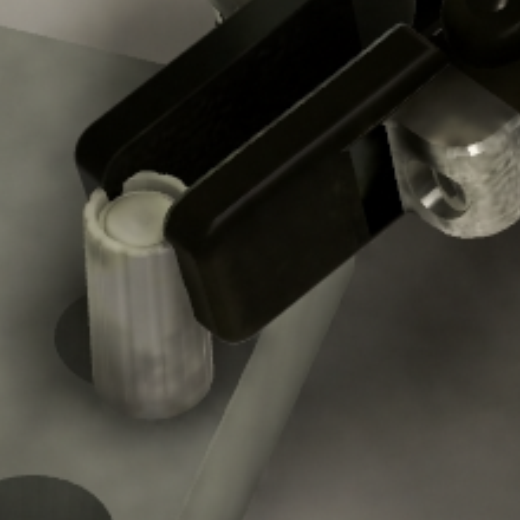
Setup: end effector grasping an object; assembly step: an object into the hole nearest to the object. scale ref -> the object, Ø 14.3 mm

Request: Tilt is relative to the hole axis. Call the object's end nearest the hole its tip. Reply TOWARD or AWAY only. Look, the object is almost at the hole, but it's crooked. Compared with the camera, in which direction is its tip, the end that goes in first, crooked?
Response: AWAY
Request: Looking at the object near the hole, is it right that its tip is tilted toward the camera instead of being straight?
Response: No
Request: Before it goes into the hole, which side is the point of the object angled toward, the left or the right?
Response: It's angled toward the right.
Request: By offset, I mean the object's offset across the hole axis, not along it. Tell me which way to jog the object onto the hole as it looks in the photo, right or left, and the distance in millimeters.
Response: Left, 3 millimeters
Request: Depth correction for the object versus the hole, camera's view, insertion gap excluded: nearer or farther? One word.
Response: farther
